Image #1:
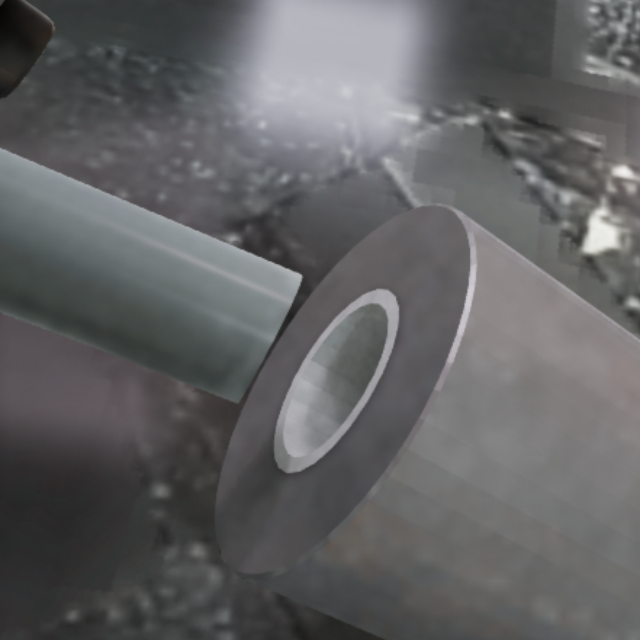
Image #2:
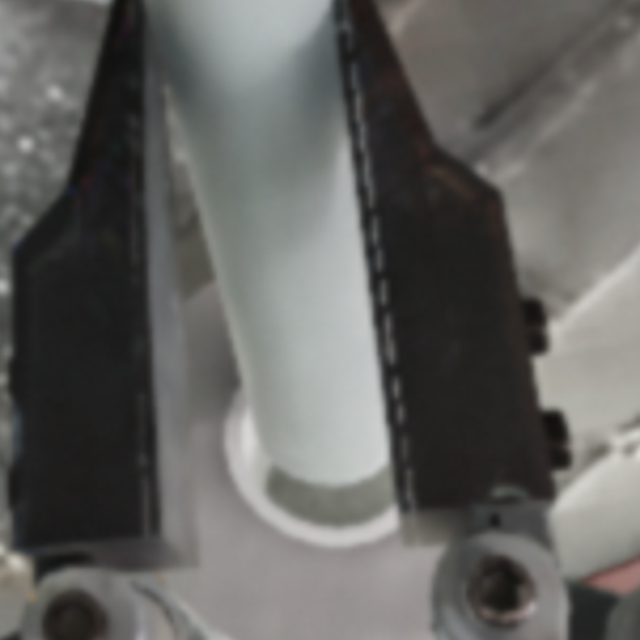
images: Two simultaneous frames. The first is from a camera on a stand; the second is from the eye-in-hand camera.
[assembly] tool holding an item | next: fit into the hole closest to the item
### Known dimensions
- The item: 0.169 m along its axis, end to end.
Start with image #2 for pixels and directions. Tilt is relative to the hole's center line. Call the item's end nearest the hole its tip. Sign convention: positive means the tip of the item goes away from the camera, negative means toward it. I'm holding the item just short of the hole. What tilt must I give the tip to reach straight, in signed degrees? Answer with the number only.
15
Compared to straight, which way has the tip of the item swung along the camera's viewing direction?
Toward the camera
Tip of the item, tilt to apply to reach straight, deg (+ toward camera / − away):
-15°
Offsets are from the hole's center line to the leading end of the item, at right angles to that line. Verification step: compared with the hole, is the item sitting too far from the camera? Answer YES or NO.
NO
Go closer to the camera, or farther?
Farther.
